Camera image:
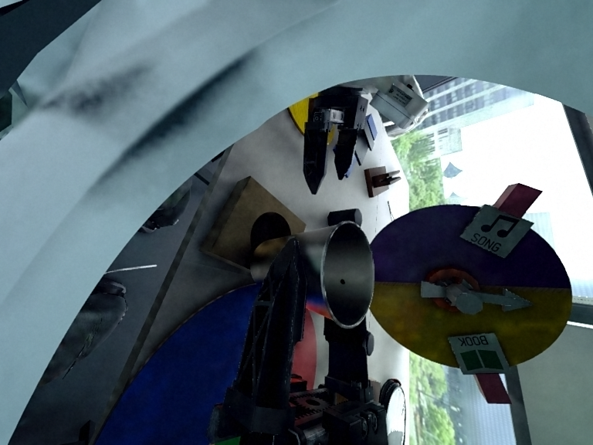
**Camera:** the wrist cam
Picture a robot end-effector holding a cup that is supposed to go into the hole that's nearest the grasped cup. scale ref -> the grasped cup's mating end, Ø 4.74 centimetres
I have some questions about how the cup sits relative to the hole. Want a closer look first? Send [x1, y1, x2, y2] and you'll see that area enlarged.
[180, 180, 380, 380]
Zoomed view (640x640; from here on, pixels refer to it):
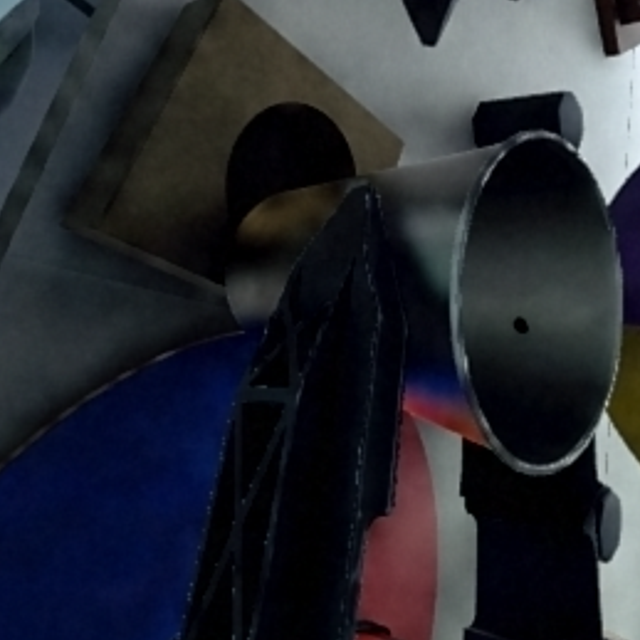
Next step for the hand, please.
Tilt the cup's back end 3 deg away from the camera, pivoting on its leading end. Shift the cup 24.4 mm up in the image and 2.5 mm away from the camera. Then guide it straight in.
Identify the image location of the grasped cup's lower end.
x=292, y=268
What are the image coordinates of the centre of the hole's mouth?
x=298, y=185
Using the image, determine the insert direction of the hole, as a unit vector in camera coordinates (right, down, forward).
[-0.74, 0.08, 0.67]
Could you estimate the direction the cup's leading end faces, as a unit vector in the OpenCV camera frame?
[-0.70, 0.11, 0.71]
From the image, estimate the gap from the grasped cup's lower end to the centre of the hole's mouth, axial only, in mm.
2.9
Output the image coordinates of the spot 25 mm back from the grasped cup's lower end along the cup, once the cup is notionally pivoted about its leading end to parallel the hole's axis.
x=353, y=276
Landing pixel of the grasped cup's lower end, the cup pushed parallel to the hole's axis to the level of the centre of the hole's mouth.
x=285, y=267
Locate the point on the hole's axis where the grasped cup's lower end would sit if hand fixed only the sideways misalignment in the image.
x=304, y=185
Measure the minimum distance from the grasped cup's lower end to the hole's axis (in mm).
24.5
